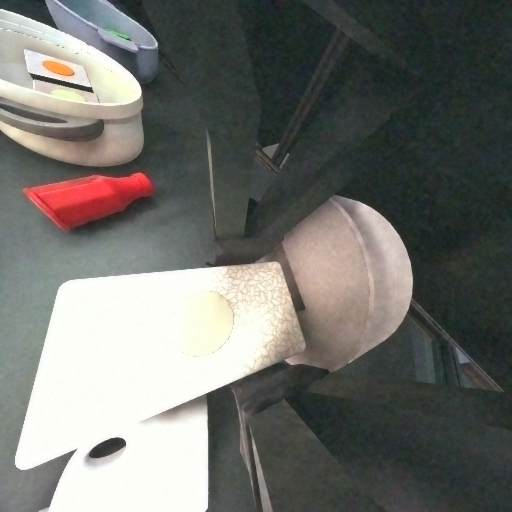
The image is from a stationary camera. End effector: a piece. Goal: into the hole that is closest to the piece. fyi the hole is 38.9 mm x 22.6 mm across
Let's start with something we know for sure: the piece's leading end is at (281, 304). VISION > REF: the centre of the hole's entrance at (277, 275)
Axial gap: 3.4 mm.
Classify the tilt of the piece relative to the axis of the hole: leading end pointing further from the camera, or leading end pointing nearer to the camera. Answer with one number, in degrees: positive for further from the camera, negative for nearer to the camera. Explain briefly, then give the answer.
If it were straight, the piece would be seen about 54° from end-on
It's seen about 59° from end-on
Its back end leans 59 - 54 = 5° further from the camera, so its leading end points nearer to the camera
Answer: -5
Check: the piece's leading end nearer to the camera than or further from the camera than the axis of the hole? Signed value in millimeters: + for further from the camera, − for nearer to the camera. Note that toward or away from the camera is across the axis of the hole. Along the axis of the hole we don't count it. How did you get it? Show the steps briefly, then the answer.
Leading end at (281, 304), hole at (277, 275)
Gap along the axis ≈ 3.4 mm
Pushed straight in, it lands at (286, 303)
Its miss has a component of 3.7 px nearer to the camera
Scale that way ≈ 1.21 px/mm
Offset = 3.7 / 1.21 = 3.1 mm
Answer: -3.1
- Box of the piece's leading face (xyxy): [263, 261, 308, 349]
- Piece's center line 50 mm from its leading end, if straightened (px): (153, 333)
